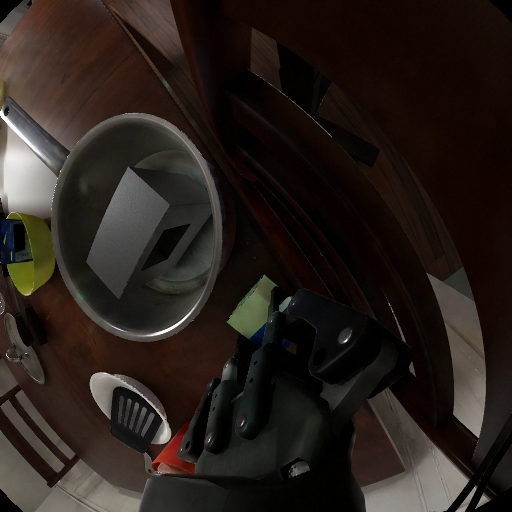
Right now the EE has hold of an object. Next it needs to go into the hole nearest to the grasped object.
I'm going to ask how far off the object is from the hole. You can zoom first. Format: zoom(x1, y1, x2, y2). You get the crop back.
zoom(150, 160, 330, 340)
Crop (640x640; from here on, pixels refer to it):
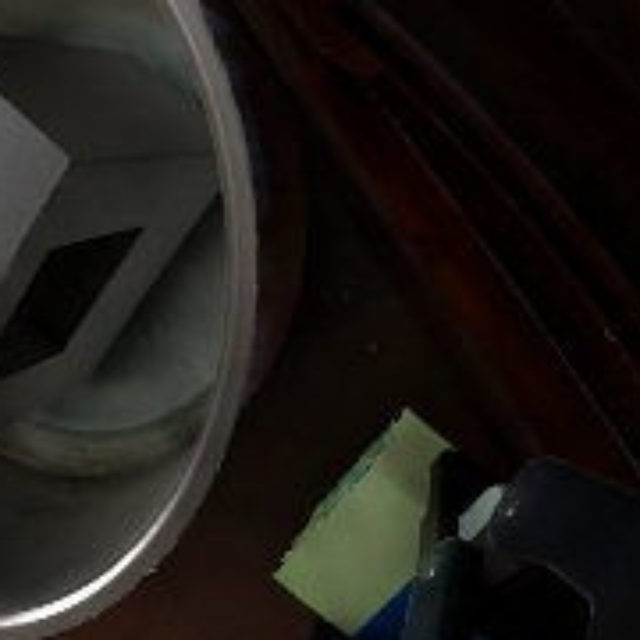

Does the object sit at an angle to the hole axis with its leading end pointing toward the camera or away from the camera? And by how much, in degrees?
away, 0.3 degrees

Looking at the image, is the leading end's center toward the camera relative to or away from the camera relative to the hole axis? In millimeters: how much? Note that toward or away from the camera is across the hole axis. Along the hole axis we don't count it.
Can't tell exactly from this view: probably between 2.0 mm toward and 8.0 mm away. A closer look or another angle would help.

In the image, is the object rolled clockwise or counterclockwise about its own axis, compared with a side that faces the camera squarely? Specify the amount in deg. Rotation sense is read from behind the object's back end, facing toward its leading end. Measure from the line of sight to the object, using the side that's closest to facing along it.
counterclockwise, 28.6 degrees

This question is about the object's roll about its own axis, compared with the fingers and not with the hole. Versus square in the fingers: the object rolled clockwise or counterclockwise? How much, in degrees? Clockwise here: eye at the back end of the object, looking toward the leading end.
clockwise, 0.6 degrees

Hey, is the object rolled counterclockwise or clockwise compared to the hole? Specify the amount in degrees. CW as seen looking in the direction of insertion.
counterclockwise, 1.7 degrees
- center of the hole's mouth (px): (57, 307)
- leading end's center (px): (341, 489)
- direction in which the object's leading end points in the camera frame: [-0.77, -0.64, 0.00]
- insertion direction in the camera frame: [-0.76, -0.65, 0.00]
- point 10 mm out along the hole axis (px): (93, 341)
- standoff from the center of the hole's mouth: 65.1 mm
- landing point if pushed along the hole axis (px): (98, 274)
